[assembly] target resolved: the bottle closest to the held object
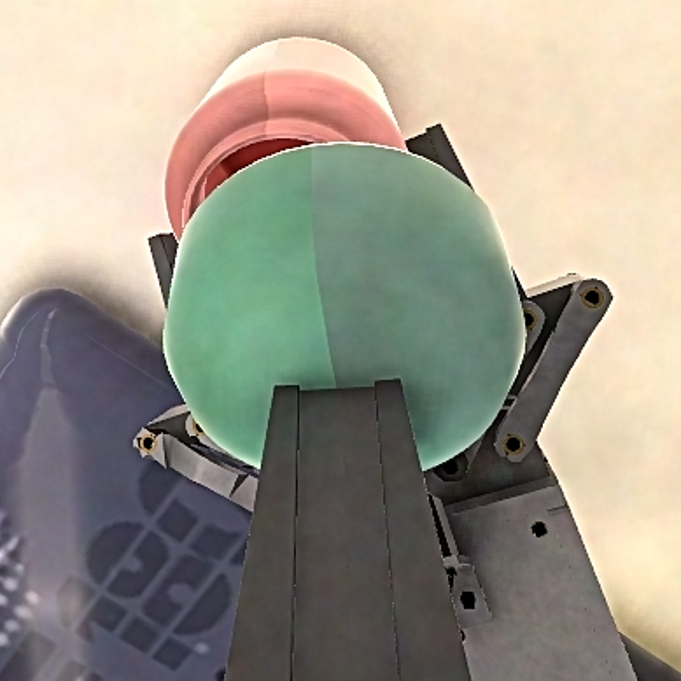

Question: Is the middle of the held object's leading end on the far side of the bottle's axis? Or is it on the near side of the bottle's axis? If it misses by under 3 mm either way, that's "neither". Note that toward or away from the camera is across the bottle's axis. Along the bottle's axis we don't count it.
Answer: neither

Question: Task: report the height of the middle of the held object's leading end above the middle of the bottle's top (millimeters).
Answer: 38.0 mm

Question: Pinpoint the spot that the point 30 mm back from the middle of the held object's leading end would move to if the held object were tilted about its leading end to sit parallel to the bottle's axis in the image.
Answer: (339, 336)

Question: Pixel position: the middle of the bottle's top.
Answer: (282, 222)

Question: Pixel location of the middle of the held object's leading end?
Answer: (336, 273)

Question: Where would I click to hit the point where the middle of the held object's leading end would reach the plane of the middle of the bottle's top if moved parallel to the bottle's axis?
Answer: (334, 218)

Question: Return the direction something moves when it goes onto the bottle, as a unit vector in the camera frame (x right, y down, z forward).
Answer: [0.10, -0.34, 0.94]

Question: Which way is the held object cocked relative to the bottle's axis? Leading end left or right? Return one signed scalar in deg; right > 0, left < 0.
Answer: -1

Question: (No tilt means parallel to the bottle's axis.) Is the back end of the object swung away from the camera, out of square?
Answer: Yes

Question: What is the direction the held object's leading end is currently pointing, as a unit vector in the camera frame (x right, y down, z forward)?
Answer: [0.08, -0.57, 0.82]
